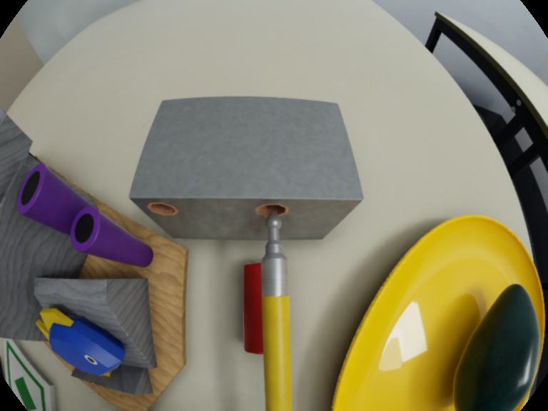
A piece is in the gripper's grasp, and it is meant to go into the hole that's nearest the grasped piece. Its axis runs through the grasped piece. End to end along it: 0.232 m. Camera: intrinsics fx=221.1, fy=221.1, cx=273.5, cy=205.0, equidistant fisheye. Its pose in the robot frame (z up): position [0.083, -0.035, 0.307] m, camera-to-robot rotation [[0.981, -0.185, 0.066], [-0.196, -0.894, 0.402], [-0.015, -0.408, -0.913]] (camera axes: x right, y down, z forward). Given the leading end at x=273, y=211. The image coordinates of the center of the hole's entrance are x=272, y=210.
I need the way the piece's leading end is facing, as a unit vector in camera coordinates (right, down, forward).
[-0.03, -0.93, 0.36]
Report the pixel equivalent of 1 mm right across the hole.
2.7
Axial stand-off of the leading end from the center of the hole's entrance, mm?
1 mm
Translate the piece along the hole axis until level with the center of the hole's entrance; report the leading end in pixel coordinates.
x=272, y=210
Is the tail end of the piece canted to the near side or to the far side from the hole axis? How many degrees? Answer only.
Far side, 3°
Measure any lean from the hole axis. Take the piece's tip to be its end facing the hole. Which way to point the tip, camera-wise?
Away from the camera.
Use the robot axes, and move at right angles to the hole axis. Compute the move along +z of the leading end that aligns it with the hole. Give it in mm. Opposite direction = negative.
0
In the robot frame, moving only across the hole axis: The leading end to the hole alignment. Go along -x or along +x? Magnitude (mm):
0 mm
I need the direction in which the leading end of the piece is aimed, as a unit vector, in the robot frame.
[0.17, 0.98, 0.05]
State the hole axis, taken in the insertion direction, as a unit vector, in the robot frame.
[0.17, 0.99, 0.00]
